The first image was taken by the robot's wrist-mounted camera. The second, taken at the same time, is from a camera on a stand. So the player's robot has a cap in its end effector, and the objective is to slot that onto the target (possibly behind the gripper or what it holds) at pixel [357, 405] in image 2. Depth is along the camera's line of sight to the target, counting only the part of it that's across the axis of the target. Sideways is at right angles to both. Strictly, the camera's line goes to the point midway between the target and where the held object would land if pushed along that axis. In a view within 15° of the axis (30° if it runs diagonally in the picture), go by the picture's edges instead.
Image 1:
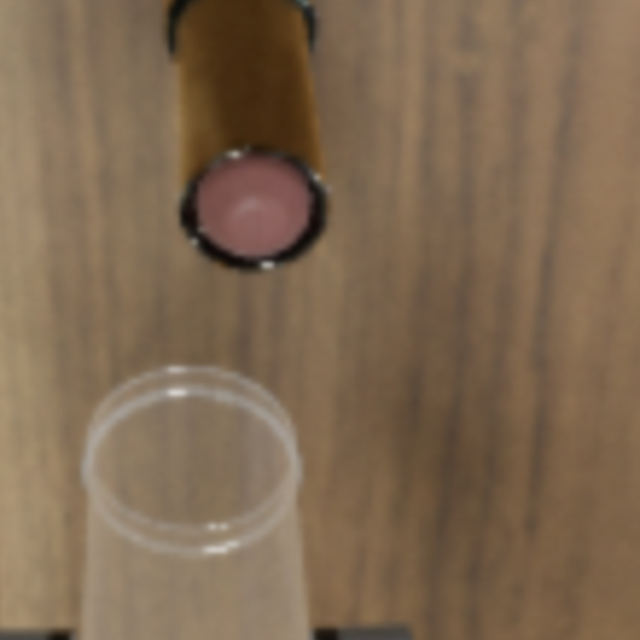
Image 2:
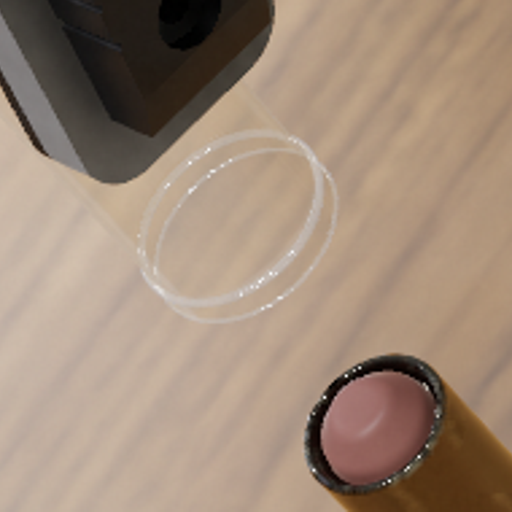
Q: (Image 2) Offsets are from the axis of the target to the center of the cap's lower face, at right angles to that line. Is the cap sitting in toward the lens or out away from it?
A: in
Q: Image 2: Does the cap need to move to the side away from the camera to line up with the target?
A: Yes
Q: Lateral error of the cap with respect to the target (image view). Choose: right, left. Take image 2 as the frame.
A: Right
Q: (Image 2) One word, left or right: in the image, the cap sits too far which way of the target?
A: right
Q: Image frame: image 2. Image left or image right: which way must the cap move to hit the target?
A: Image left
